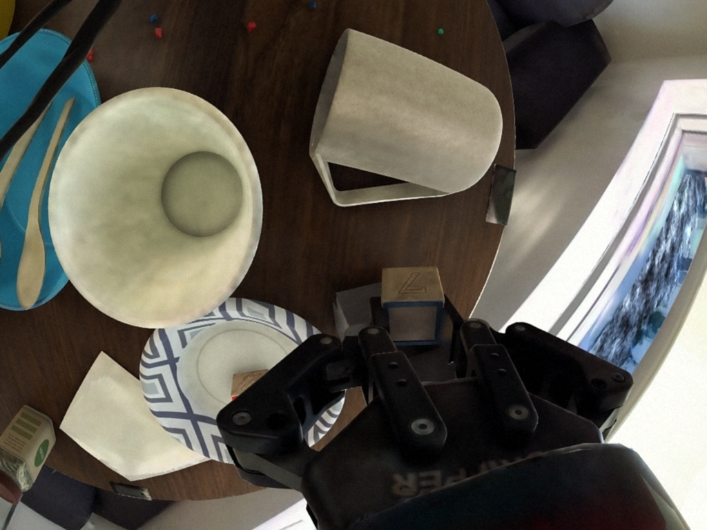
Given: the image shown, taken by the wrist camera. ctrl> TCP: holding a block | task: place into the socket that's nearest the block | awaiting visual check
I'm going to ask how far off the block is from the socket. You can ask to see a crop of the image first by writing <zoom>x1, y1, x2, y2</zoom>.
<zoom>340, 220, 510, 390</zoom>
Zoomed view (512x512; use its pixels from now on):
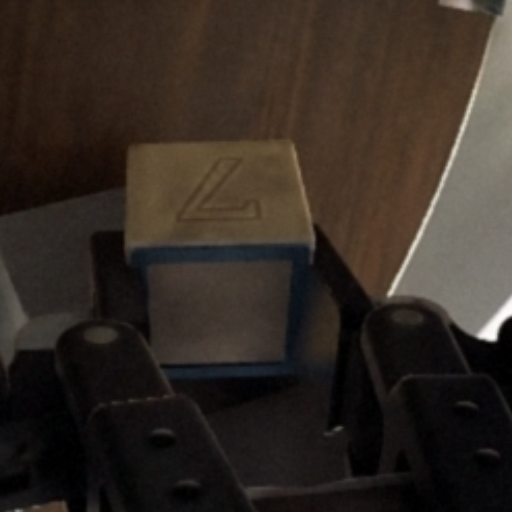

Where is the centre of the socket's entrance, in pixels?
[194, 347]

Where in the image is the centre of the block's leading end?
[213, 322]

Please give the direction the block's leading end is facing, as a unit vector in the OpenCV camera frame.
[0.08, 0.85, 0.52]

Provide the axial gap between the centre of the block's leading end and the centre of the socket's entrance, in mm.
7 mm

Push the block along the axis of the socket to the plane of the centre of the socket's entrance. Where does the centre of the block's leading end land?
[211, 349]

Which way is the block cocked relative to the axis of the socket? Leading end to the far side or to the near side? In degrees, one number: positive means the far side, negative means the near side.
-1

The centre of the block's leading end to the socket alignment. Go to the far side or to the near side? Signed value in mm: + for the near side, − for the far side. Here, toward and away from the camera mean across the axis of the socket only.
0

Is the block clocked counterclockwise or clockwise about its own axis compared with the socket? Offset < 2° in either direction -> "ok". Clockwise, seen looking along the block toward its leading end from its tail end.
Clockwise

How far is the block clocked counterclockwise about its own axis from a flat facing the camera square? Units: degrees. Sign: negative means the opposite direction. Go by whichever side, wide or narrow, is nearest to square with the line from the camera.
+5

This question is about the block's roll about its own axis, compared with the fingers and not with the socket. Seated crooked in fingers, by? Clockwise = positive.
+6°

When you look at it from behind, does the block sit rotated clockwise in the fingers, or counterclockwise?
clockwise

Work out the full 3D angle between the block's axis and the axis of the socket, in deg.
1°
